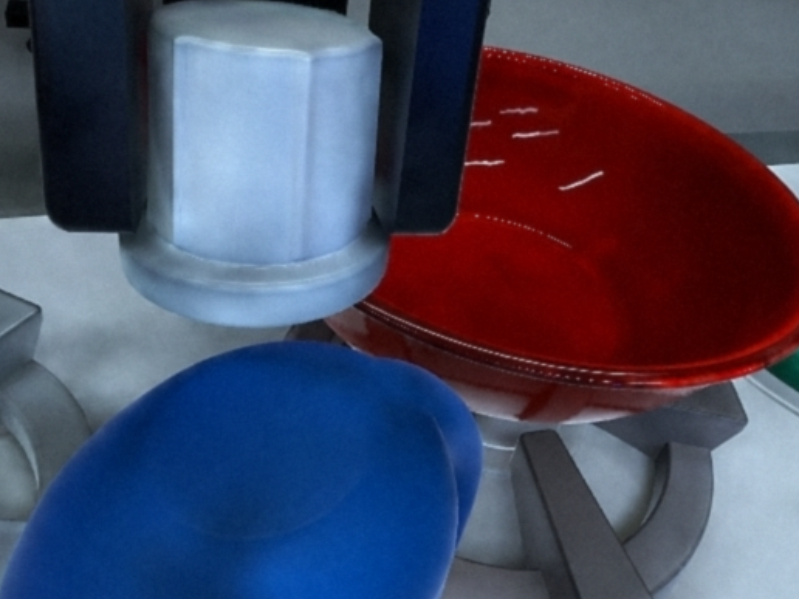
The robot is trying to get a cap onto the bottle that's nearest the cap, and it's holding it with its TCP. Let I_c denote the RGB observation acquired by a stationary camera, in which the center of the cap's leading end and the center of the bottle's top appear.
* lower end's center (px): (260, 254)
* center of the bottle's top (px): (263, 434)
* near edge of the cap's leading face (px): (252, 331)
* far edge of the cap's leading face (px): (265, 197)
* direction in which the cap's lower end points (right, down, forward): [-0.14, 0.89, 0.44]
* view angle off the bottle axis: 37.7 degrees
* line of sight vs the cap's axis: 59.3 degrees
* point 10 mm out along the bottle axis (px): (268, 370)
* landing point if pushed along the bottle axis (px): (253, 373)
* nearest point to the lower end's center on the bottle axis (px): (272, 312)
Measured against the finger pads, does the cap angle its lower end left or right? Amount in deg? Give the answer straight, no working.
right, 0.9 degrees
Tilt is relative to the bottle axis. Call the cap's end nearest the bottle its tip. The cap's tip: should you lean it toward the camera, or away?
away
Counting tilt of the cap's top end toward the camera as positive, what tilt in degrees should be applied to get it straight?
7.9°
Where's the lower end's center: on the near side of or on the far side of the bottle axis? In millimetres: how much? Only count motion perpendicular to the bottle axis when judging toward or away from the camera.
far side, 8.6 mm
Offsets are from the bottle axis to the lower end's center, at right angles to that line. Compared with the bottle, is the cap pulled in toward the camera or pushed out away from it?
Pushed out
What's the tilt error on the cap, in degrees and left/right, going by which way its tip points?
1.6° right
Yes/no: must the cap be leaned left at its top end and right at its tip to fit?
no
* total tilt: 8.1 degrees
